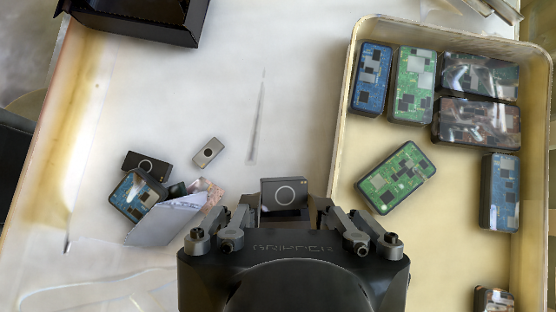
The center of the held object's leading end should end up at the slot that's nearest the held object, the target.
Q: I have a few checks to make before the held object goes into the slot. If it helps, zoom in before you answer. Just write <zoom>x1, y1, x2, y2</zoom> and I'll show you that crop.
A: <zoom>230, 140, 330, 240</zoom>
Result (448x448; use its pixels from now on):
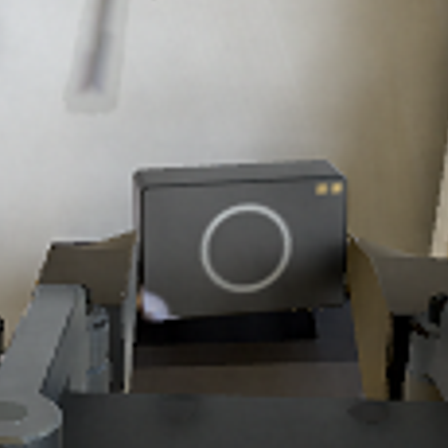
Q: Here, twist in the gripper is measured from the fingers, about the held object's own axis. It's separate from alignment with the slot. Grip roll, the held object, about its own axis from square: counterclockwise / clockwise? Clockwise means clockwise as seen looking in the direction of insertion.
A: Counterclockwise
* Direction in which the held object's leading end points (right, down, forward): [0.00, 0.98, 0.20]
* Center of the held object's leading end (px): (239, 303)
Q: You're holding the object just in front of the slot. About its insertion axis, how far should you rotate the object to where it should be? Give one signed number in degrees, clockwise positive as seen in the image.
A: +10.4°
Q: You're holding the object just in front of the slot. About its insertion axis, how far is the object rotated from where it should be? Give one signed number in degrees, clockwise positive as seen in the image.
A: -10.4°
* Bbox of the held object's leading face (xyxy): [133, 285, 346, 323]
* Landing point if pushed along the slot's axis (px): (239, 328)
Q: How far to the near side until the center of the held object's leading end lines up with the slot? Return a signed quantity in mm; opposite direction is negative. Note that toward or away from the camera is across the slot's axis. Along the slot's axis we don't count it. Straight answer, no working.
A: -0.5
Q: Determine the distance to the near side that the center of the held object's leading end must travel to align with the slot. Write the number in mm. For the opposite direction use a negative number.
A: -0.5
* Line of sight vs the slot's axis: 63.3 degrees
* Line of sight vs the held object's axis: 68.8 degrees
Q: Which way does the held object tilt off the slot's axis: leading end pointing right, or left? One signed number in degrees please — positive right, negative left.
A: -1.6
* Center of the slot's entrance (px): (211, 328)
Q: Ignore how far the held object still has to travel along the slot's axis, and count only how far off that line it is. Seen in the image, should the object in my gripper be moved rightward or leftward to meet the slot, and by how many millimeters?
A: Leftward, 4.9 mm
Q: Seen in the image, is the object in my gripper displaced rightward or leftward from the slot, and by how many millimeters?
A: Rightward, 4.9 mm
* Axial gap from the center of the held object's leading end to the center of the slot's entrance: 4.8 mm
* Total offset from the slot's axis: 4.9 mm
